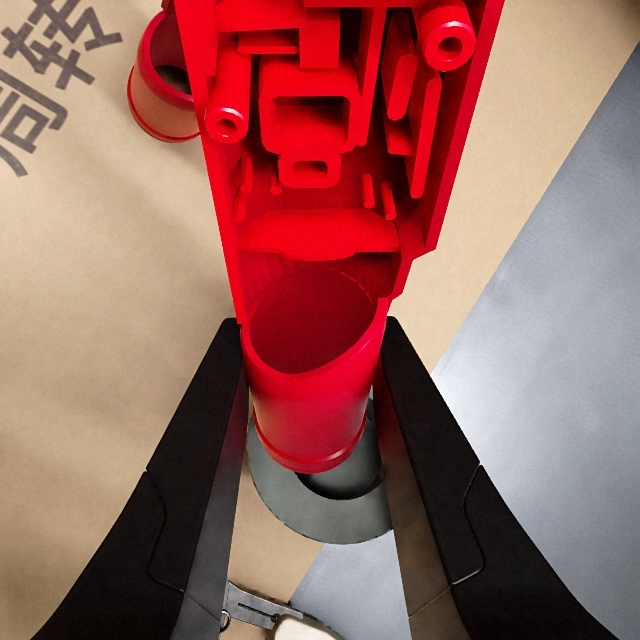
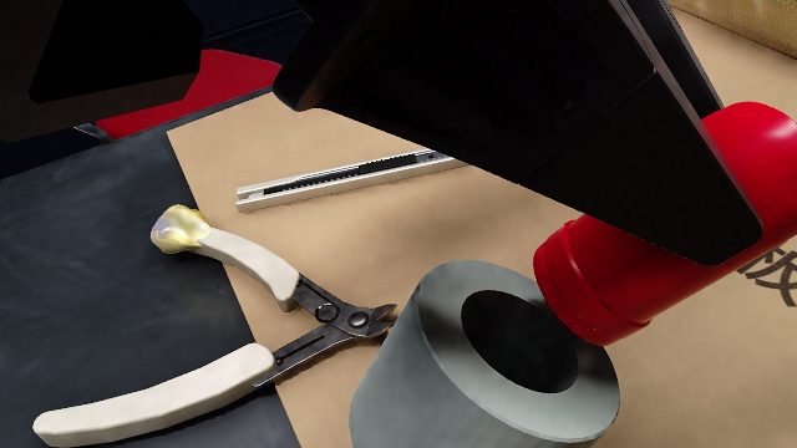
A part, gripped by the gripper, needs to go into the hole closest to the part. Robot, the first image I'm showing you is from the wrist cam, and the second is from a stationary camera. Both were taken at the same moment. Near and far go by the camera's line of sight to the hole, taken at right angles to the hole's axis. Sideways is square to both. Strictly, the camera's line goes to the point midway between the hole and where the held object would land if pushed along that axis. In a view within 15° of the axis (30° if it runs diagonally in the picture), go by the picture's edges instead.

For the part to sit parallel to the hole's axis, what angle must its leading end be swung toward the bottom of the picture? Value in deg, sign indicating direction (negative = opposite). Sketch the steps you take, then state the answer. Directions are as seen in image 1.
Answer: Leading end at (309, 422)
50 mm back along its center line: (311, 314)
If it were straight, that would be at (308, 385)
The difference has a component of 73.4 px toward the top of the picture
At about 5.69 px/mm, that's 73.4 / 5.69 = 12.9 mm
Its tail end leans asin(12.9 / 50) = 15° that way, so its leading end points toward the bottom of the picture
Answer: -15
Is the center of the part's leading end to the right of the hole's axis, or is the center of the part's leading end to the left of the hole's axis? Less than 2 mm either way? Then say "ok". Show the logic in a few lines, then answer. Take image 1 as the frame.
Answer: Leading end at (309, 422), hole at (341, 443)
Gap along the axis ≈ 12.4 mm
Pushed straight in, it lands at (310, 428)
Its miss has a component of 31.0 px to the left
Scale that way ≈ 3.7 px/mm
Offset = 31.0 / 3.7 = 8.4 mm
Answer: left
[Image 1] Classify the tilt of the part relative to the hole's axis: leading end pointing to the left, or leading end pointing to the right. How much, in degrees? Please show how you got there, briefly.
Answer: Leading end at (309, 422)
50 mm back along its center line: (311, 314)
If it were straight, that would be at (308, 385)
The difference has a component of 2.3 px to the right
At about 5.87 px/mm, that's 2.3 / 5.87 = 0.4 mm
Its tail end leans asin(0.4 / 50) = 0° that way
Answer: 0 degrees
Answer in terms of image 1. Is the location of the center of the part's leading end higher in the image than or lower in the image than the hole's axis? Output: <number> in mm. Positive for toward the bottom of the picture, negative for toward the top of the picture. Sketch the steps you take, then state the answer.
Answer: Leading end at (309, 422), hole at (341, 443)
Gap along the axis ≈ 12.4 mm
Pushed straight in, it lands at (310, 428)
Its miss has a component of 14.5 px toward the top of the picture
Scale that way ≈ 3.76 px/mm
Offset = 14.5 / 3.76 = 3.9 mm
Answer: -3.9
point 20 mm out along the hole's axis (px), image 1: (345, 435)
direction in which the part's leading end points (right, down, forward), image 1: [-0.02, 0.53, 0.85]
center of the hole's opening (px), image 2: (520, 337)
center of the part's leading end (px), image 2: (574, 294)
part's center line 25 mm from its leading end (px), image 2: (668, 230)
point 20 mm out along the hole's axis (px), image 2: (569, 274)
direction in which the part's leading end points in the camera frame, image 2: [-0.58, 0.57, 0.57]
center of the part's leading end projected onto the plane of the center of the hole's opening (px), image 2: (545, 331)
